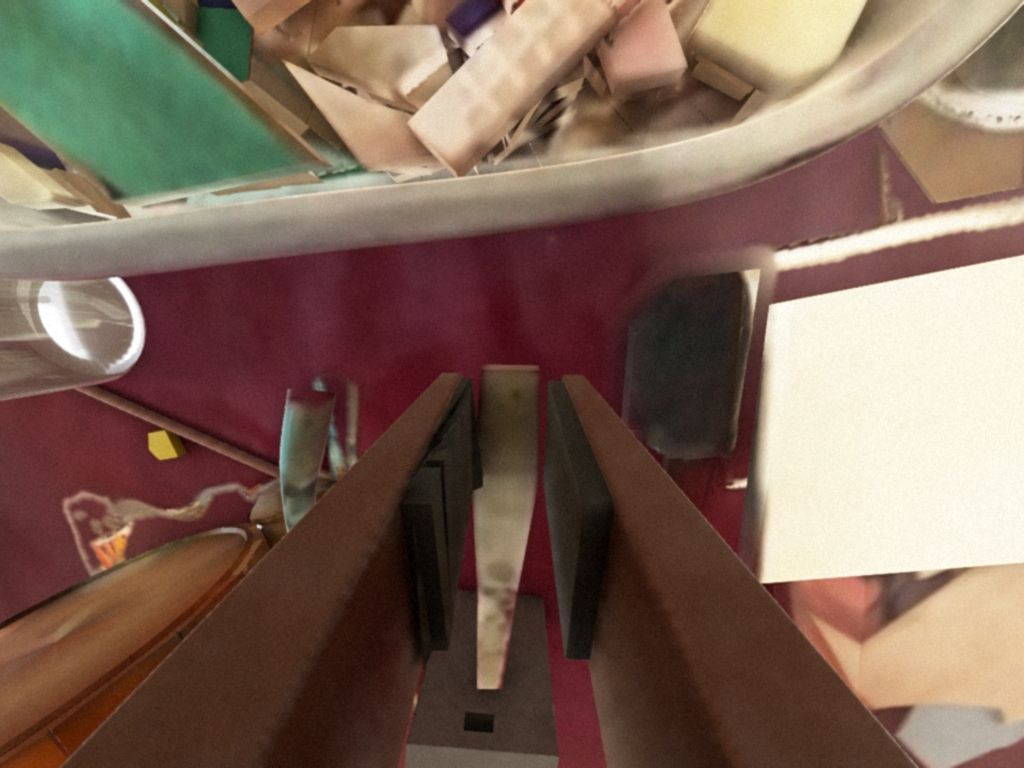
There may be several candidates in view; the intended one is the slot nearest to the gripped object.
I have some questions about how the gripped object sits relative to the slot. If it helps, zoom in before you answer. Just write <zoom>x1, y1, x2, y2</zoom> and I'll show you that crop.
<zoom>350, 580, 530, 760</zoom>
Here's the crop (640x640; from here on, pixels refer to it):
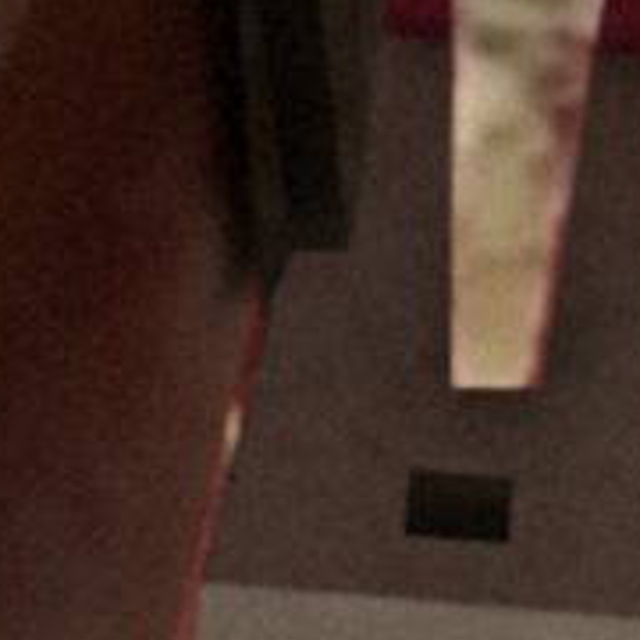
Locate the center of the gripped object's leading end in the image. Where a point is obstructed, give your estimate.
x=497, y=363
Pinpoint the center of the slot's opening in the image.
x=459, y=505
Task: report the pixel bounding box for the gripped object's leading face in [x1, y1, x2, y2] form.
[451, 338, 542, 389]
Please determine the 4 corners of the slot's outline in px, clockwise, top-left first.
x=409, y=468, x=514, y=477, x=511, y=544, x=400, y=535
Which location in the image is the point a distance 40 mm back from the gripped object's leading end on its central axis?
x=515, y=87
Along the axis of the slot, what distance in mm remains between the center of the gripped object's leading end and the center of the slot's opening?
14 mm
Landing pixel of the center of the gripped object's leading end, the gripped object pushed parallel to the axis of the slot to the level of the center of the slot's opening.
x=486, y=471
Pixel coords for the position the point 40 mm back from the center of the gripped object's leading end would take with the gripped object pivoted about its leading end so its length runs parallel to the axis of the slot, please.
x=531, y=27
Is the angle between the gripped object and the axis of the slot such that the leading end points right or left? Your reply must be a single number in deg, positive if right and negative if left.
1.3
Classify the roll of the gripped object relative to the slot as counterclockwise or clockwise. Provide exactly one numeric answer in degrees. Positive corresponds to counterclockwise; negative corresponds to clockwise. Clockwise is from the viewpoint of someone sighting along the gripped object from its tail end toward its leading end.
1.6
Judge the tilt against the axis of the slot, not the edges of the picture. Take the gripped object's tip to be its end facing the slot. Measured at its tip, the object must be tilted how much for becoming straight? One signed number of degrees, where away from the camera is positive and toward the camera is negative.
-8.2°
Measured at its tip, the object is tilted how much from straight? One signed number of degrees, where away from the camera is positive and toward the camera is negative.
+8.2°
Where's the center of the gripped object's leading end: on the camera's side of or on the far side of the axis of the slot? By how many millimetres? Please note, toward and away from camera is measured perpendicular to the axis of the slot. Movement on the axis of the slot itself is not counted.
far side, 3 mm
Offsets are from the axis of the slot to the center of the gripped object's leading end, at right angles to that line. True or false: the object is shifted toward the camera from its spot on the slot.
False
